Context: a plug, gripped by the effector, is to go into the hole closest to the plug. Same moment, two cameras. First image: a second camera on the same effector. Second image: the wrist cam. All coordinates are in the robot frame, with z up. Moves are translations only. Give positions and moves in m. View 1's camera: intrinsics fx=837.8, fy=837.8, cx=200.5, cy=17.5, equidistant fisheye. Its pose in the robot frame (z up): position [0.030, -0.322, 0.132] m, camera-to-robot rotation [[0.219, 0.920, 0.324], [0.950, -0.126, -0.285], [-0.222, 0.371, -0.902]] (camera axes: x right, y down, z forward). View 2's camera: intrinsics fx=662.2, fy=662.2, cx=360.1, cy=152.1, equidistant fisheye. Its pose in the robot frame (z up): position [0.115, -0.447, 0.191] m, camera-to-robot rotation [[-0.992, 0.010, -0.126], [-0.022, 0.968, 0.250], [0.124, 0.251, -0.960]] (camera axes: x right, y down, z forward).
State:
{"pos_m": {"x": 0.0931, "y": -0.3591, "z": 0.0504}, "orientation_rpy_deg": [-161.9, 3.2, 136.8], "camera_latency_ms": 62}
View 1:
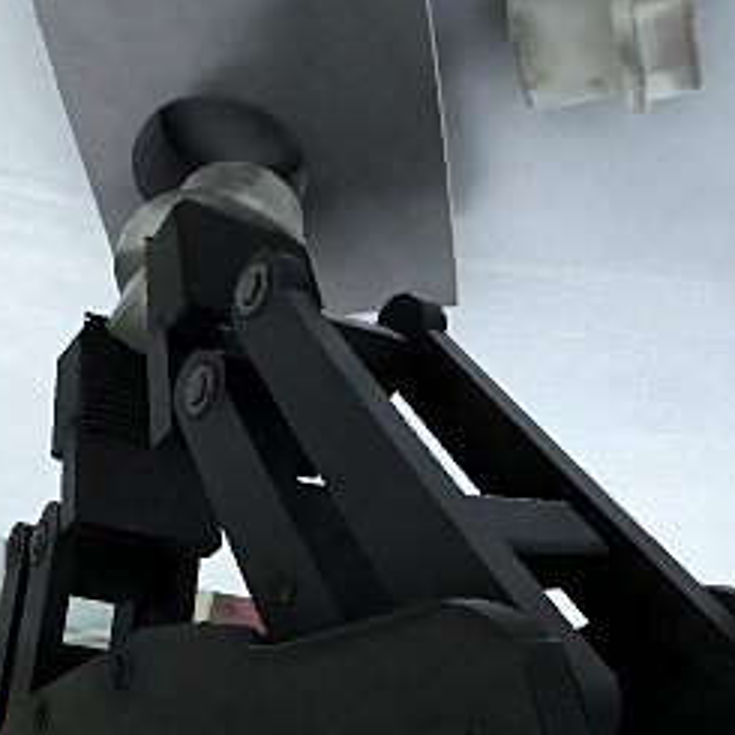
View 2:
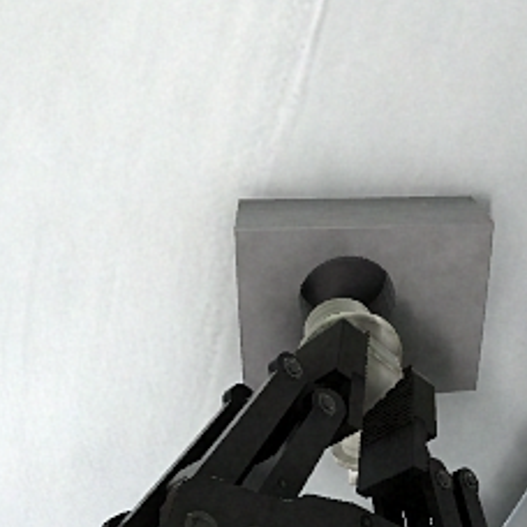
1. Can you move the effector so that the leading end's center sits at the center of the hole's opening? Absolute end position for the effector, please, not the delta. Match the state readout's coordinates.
{"x": 0.0899, "y": -0.3636, "z": 0.0429}
